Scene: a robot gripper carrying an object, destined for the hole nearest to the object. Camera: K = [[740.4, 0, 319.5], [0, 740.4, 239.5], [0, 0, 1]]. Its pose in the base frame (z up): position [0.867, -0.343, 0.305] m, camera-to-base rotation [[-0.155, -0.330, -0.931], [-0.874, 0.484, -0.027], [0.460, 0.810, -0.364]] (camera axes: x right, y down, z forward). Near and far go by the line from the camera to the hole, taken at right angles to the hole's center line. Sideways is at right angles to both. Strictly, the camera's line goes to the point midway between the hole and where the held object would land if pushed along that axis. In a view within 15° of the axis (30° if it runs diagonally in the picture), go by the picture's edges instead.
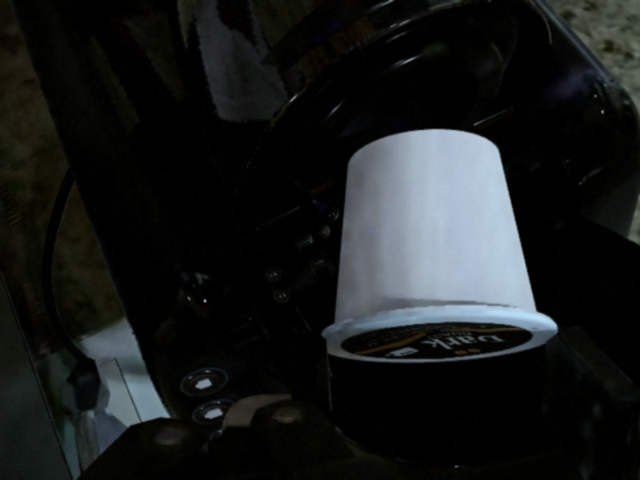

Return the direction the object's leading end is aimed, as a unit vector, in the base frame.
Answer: [0.01, -0.45, -0.89]

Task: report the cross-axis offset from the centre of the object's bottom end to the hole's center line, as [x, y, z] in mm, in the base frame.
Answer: [-15.7, -3.5, 0.0]

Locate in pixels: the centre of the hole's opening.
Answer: [402, 132]

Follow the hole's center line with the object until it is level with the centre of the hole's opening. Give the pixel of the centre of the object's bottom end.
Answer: [386, 110]

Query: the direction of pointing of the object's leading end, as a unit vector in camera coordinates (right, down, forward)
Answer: [-0.02, -0.95, 0.32]

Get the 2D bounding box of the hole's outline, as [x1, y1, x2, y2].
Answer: [325, 69, 478, 187]

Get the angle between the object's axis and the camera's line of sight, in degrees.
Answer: 66

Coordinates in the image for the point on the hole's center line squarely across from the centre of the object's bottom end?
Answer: [436, 183]

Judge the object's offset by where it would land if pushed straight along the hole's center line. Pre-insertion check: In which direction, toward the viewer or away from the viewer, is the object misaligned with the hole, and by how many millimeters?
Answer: Toward the viewer, 16.1 mm

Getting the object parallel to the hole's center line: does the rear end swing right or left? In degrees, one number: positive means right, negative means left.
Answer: 26

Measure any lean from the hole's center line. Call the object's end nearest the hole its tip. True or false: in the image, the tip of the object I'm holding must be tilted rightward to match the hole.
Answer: False

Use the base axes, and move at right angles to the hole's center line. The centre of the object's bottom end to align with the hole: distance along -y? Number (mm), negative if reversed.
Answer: 3.5

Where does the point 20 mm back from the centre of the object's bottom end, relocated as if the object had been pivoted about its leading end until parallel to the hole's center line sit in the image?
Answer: [467, 231]

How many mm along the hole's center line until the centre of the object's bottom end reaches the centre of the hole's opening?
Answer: 17.4 mm

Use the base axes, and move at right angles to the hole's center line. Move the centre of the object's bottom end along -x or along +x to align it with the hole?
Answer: -x

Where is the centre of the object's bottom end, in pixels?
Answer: [422, 164]

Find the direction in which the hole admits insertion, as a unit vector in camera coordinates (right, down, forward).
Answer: [-0.46, -0.81, 0.36]

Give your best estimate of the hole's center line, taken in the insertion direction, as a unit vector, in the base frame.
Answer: [0.00, 0.00, -1.00]

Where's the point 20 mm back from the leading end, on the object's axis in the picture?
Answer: [428, 243]

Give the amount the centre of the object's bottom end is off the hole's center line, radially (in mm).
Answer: 16.1
